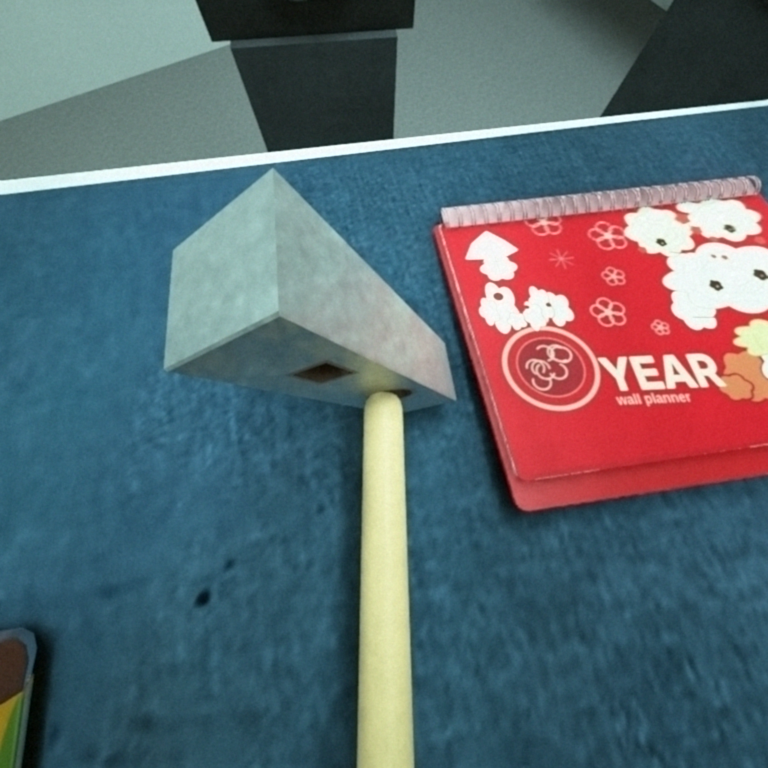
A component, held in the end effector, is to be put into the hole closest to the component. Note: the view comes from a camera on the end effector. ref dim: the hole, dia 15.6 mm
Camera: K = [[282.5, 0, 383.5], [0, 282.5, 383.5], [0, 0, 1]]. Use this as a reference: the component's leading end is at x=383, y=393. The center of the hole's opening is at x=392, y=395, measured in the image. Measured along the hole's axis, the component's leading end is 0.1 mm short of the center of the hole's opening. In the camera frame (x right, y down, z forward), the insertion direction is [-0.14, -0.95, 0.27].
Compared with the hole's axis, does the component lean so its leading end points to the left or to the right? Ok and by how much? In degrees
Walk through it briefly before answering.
Leading end at x=383, y=393
50 mm back along its center line: x=384, y=551
If it were straight, that would be at x=405, y=549
The difference has a component of 20.8 px to the left
At about 3.25 px/mm, that's 20.8 / 3.25 = 6.4 mm
Its tail end leans asin(6.4 / 50) = 7° that way, so its leading end points to the right
So: Right, 7 degrees

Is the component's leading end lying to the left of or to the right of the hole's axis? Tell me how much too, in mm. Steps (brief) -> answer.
Leading end at x=383, y=393, hole at x=392, y=395
Gap along the axis ≈ 0.1 mm
Pushed straight in, it lands at x=383, y=392
Its miss has a component of 8.5 px to the left
Scale that way ≈ 2.74 px/mm
Offset = 8.5 / 2.74 = 3.1 mm
So: Left, 3.1 mm

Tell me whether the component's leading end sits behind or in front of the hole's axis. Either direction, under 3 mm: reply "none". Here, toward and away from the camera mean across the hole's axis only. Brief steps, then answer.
Leading end at x=383, y=393, hole at x=392, y=395
Gap along the axis ≈ 0.1 mm
Pushed straight in, it lands at x=383, y=392
Its miss has a component of 3.7 px toward the viewer
Scale that way ≈ 0.64 px/mm
Offset = 3.7 / 0.64 = 5.8 mm
So: In front

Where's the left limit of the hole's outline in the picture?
x=371, y=398

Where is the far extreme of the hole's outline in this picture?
x=392, y=399

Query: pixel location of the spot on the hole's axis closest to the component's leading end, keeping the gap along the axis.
x=392, y=395

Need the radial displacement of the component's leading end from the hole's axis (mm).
6.6 mm
